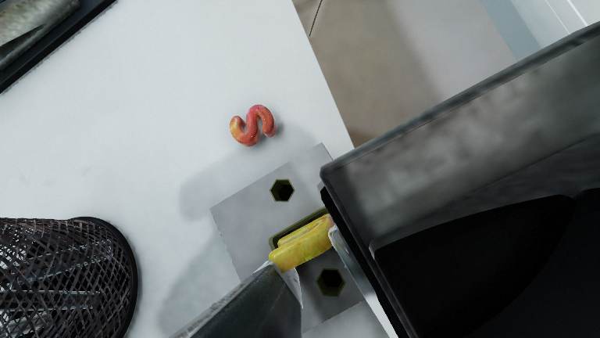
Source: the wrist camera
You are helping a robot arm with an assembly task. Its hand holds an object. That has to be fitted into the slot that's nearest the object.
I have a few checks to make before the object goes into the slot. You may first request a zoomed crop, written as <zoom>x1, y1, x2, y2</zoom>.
<zoom>260, 120, 400, 260</zoom>
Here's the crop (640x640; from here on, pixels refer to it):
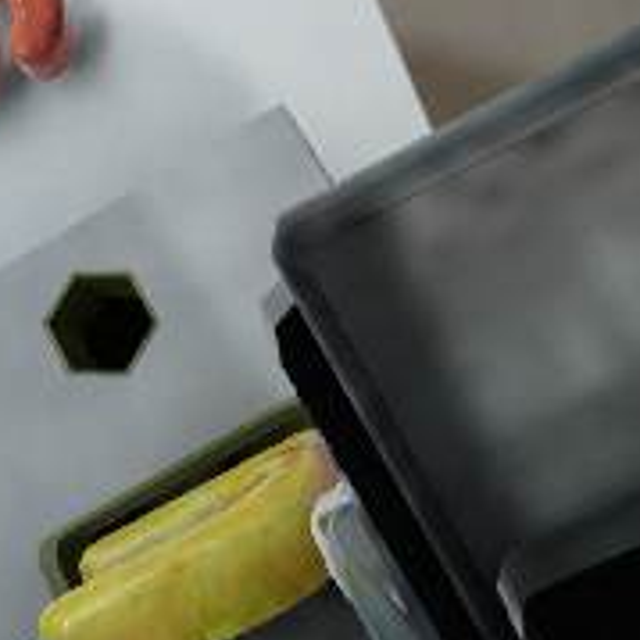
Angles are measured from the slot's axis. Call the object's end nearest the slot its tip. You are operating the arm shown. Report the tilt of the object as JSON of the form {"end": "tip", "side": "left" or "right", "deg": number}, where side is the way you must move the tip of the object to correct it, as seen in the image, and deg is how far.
{"end": "tip", "side": "right", "deg": 2}
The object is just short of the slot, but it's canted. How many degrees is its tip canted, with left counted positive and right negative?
+2°
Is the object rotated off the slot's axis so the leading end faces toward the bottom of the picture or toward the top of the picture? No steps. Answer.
Up
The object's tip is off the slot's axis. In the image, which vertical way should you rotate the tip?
Down
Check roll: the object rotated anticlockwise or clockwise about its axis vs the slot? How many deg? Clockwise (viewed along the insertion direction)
Clockwise, 1 deg
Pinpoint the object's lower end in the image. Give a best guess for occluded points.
[220, 518]
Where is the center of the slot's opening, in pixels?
[205, 521]
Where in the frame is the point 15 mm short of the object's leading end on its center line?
[199, 570]
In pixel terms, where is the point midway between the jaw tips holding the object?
[252, 597]
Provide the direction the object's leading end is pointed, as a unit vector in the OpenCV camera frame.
[0.13, -0.01, 0.99]
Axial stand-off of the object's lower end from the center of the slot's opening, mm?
Hard to tell from nearly end-on: roughly 0 to 6 mm. A look from the side would settle it.
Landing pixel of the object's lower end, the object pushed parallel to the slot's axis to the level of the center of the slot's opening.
[222, 518]
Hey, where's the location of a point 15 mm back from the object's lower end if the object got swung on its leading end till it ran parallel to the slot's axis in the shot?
[190, 525]
